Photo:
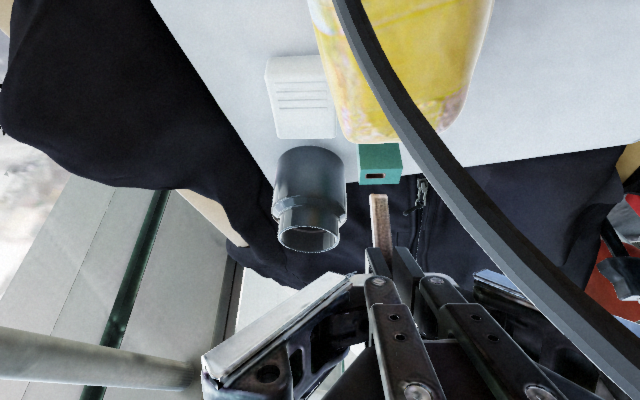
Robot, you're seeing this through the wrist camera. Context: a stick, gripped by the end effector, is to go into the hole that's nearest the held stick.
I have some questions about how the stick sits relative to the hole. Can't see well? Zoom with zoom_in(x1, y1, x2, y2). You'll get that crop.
zoom_in(330, 140, 450, 260)
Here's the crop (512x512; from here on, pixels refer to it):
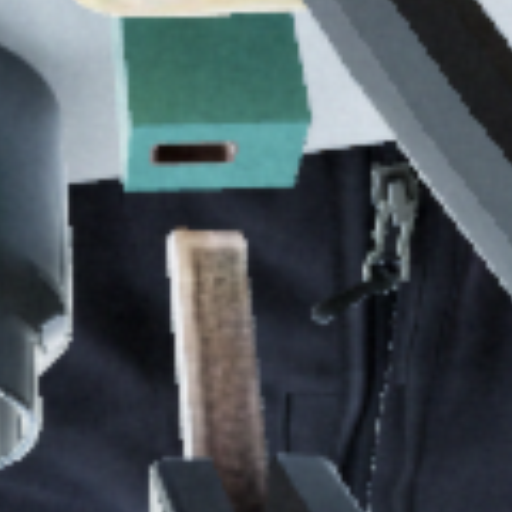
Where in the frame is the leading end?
[204, 234]
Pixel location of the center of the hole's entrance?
[193, 153]
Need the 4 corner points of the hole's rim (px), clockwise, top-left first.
[155, 144], [234, 142], [230, 162], [153, 164]
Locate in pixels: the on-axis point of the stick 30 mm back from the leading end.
[223, 438]
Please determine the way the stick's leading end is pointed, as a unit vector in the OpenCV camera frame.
[-0.01, -0.91, 0.41]
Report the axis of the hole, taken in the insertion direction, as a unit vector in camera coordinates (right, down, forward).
[0.00, -0.84, 0.55]
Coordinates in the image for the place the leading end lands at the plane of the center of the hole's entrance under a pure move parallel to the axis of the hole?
[194, 145]
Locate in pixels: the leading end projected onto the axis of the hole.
[203, 241]
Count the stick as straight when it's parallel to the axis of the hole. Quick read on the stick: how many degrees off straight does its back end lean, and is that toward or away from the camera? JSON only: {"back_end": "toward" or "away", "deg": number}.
{"back_end": "away", "deg": 9}
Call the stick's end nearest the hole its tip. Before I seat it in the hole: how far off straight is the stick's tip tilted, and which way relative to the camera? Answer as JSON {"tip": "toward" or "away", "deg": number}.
{"tip": "toward", "deg": 9}
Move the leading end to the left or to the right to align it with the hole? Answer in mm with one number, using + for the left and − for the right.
0
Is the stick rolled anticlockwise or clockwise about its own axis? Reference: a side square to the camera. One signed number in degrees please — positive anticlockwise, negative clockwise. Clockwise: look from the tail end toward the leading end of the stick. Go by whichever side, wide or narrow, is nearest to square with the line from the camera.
-16
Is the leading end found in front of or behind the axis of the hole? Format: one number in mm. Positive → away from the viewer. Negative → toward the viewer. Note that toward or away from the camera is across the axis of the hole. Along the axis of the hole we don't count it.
-2
